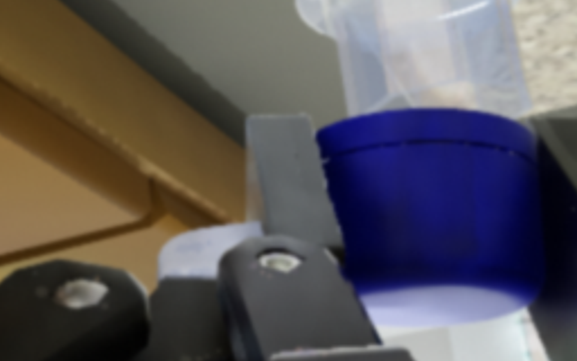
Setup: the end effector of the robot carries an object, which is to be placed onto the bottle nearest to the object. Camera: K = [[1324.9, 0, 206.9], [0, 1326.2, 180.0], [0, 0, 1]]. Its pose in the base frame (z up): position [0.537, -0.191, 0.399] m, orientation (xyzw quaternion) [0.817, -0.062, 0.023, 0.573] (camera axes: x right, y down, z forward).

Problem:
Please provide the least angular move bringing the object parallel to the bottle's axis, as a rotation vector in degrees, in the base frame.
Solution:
[-2, 7, 0]

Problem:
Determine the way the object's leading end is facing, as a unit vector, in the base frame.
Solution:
[0.12, 0.04, -0.99]

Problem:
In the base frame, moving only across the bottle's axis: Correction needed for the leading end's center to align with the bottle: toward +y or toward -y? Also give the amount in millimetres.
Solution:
2 mm -y

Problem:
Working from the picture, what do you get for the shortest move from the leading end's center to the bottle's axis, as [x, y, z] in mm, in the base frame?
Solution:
[4.1, -1.9, 0.0]

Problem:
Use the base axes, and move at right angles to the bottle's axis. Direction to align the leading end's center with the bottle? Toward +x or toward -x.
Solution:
+x

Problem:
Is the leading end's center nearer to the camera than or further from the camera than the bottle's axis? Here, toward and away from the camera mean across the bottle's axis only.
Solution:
Nearer

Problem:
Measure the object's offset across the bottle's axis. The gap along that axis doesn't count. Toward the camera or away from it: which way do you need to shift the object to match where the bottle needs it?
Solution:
Away

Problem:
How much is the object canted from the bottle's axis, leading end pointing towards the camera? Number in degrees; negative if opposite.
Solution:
1

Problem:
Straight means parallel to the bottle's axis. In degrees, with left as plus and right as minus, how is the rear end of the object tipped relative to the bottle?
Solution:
+7°

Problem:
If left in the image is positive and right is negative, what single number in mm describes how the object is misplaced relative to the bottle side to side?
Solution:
+4 mm
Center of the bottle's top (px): (441, 115)
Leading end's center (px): (416, 147)
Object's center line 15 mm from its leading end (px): (421, 264)
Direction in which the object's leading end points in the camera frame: [0.01, -0.95, 0.30]
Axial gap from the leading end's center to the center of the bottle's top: 5 mm
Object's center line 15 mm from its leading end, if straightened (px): (436, 261)
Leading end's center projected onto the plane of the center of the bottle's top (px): (410, 114)
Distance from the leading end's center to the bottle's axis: 5 mm
